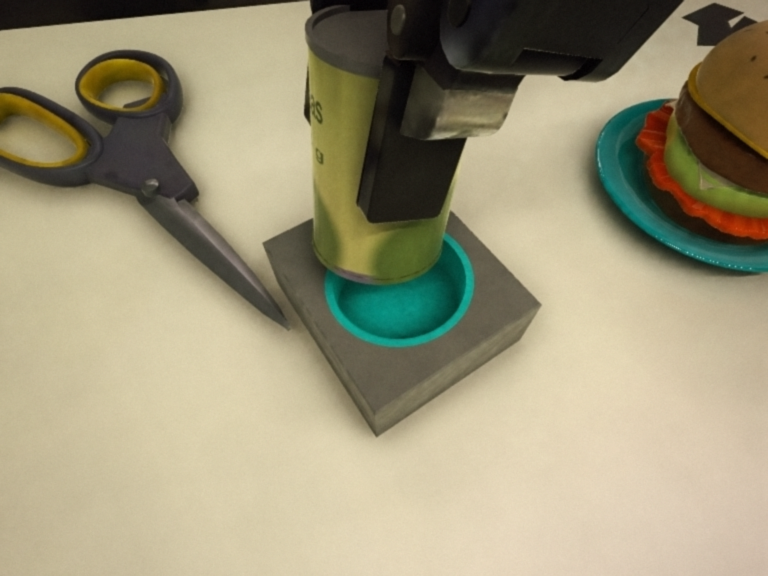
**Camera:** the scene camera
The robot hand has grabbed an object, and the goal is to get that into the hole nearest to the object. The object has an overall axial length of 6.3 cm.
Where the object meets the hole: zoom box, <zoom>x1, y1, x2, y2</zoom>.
<zoom>230, 120, 500, 390</zoom>
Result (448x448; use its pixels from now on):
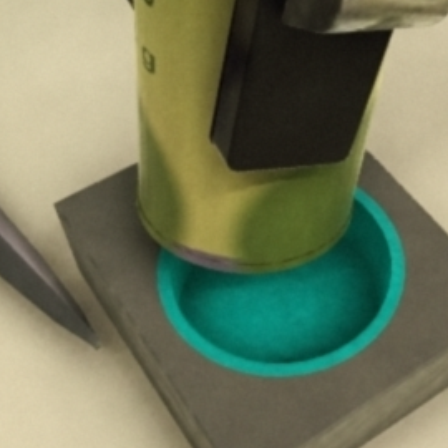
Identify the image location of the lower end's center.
[245, 196]
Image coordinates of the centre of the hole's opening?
[280, 262]
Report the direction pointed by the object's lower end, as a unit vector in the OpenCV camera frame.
[-0.08, 0.68, 0.73]
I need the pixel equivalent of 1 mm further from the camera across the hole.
4.3
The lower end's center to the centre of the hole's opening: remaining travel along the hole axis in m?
0.0054 m
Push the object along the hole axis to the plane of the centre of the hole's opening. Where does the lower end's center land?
[246, 212]
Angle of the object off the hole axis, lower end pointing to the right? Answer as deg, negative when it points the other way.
-5
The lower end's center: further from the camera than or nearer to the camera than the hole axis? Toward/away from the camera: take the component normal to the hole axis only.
further
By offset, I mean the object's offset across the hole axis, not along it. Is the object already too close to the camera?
No
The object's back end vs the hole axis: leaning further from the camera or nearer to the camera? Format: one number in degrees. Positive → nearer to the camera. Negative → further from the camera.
-13
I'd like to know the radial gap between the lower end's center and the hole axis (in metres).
0.0140
